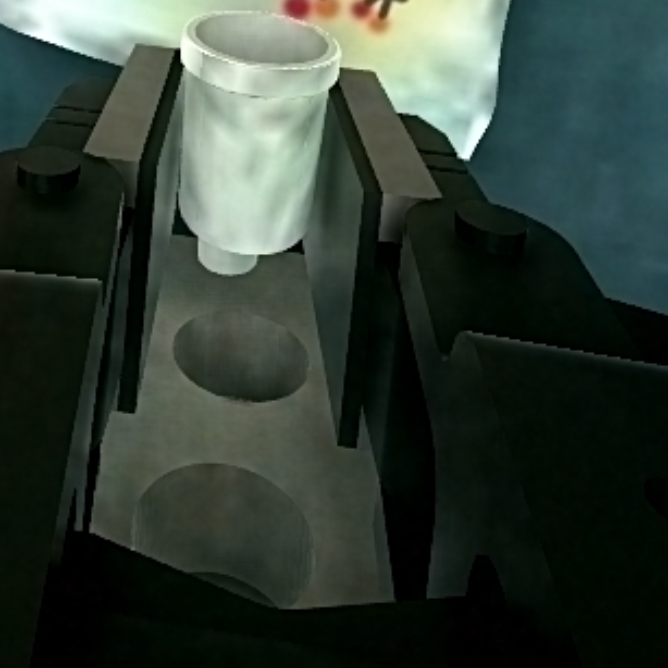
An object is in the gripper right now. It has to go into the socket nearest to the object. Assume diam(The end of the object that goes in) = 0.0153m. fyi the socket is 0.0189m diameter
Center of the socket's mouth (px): (222, 534)
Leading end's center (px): (242, 221)
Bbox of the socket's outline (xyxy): [132, 463, 315, 623]
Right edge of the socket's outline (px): (315, 552)
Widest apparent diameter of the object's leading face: 131 px
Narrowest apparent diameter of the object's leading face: 73 px
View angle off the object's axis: 59°
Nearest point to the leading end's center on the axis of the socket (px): (243, 265)
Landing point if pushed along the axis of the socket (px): (223, 467)
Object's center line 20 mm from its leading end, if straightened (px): (256, 47)
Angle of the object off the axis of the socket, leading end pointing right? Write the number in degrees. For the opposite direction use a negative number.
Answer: -1
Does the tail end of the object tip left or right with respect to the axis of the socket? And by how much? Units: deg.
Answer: Right, 1°
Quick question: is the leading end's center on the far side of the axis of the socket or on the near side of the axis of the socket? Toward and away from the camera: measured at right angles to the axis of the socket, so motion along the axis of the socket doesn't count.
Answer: Far side
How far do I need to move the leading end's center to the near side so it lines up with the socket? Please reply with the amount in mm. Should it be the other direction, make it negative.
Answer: 9
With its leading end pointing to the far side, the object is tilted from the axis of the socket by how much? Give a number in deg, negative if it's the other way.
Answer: 5
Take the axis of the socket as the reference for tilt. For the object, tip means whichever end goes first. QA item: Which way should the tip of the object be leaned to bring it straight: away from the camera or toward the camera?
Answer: The tip should be leaned 5° toward the camera.
